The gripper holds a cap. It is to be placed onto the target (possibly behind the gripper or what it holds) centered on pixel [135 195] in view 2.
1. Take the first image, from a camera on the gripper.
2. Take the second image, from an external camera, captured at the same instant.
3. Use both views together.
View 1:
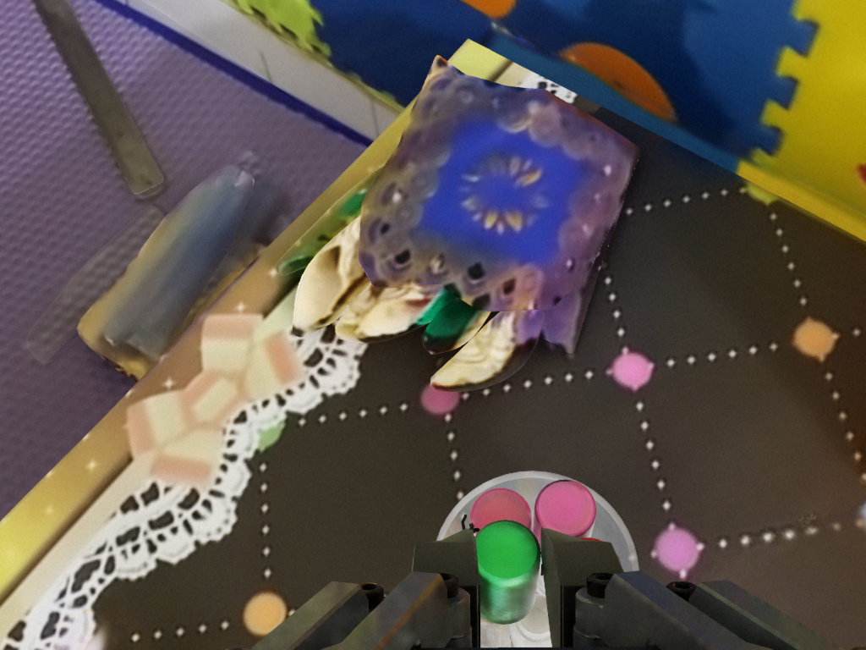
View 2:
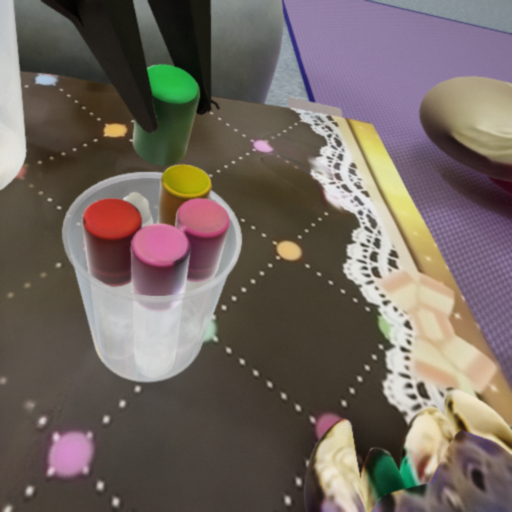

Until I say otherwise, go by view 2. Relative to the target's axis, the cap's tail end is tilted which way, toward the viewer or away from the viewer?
toward
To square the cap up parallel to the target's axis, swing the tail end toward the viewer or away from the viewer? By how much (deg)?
away, 11°
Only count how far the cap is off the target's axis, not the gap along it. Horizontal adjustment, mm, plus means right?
-7.1 mm
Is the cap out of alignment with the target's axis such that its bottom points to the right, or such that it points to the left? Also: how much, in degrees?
left, 4°
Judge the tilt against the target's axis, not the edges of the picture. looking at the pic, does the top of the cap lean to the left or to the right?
right
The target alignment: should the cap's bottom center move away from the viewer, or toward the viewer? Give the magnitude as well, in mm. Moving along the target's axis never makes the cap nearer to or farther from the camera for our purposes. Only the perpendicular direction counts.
toward, 5.3 mm
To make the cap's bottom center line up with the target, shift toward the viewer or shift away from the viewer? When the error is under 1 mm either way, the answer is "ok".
toward
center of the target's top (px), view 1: (537, 607)
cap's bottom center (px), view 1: (502, 592)
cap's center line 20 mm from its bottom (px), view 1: (505, 556)
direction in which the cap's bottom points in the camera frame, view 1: [0.03, 0.64, 0.77]
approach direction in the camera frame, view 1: [0.08, 0.48, 0.87]
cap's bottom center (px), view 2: (160, 145)
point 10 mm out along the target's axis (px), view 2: (135, 171)
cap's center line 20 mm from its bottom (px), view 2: (168, 94)
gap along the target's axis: 16.9 mm
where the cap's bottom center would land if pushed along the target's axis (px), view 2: (157, 186)
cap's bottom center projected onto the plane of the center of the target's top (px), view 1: (504, 607)
